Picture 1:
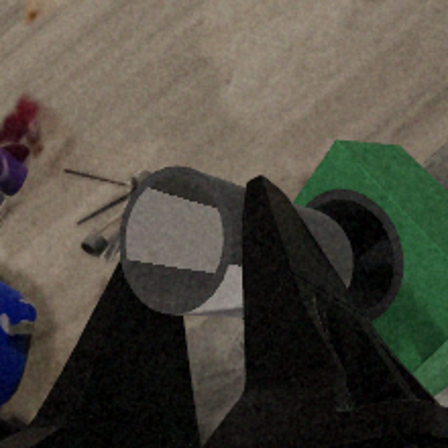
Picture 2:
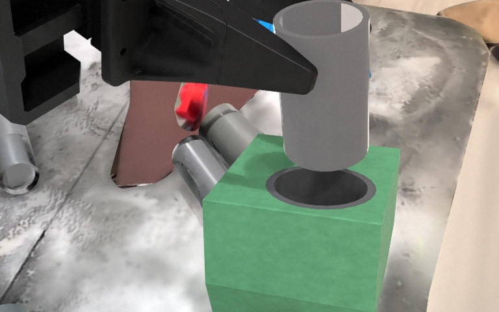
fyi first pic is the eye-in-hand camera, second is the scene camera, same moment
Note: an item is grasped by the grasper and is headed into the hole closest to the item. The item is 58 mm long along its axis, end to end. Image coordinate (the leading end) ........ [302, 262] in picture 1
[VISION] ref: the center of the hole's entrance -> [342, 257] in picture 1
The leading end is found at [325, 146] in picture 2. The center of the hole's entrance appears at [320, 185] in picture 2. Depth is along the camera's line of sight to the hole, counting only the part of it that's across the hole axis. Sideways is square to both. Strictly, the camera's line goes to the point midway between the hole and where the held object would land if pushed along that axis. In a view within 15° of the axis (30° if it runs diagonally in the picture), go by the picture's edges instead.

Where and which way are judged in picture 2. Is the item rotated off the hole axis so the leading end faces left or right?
right

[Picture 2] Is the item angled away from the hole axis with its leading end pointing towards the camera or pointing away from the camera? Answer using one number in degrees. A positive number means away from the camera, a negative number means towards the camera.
15

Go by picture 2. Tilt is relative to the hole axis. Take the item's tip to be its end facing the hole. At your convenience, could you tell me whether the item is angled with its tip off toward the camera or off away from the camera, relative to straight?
Away
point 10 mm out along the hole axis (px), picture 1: [322, 260]
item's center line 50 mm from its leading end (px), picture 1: [193, 243]
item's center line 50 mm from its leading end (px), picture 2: [321, 37]
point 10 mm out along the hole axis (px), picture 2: [321, 163]
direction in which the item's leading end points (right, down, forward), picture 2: [0.10, 0.79, 0.60]
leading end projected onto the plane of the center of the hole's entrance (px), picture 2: [324, 184]
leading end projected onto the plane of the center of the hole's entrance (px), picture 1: [337, 257]
